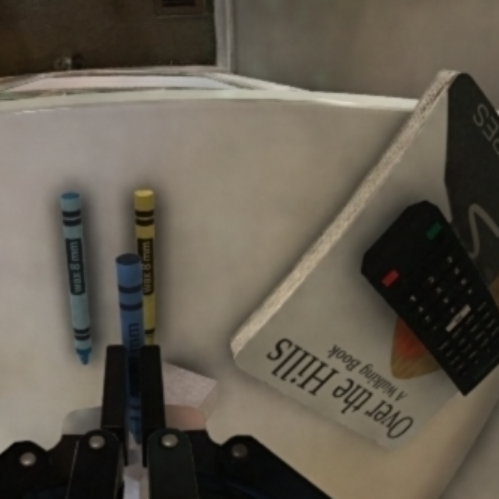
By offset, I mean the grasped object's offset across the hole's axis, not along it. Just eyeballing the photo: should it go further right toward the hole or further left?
It should go further left.
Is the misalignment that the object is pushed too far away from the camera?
Yes
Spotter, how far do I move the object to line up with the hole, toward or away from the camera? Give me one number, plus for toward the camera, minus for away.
+4.3 mm
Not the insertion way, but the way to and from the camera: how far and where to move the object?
4.3 mm closer to the camera
